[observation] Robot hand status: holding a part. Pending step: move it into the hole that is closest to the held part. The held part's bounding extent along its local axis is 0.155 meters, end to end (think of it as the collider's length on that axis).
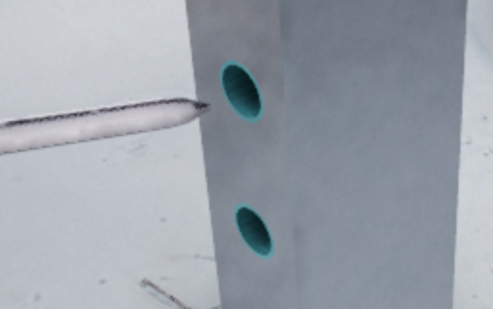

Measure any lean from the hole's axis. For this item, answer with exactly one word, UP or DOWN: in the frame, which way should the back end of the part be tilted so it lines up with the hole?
DOWN
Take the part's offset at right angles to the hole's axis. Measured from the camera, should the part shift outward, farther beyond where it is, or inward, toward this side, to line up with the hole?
Outward
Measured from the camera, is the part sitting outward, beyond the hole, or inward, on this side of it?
Inward
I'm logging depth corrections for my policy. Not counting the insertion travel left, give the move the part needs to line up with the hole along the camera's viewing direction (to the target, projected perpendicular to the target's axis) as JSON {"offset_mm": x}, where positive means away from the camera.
{"offset_mm": 2.3}
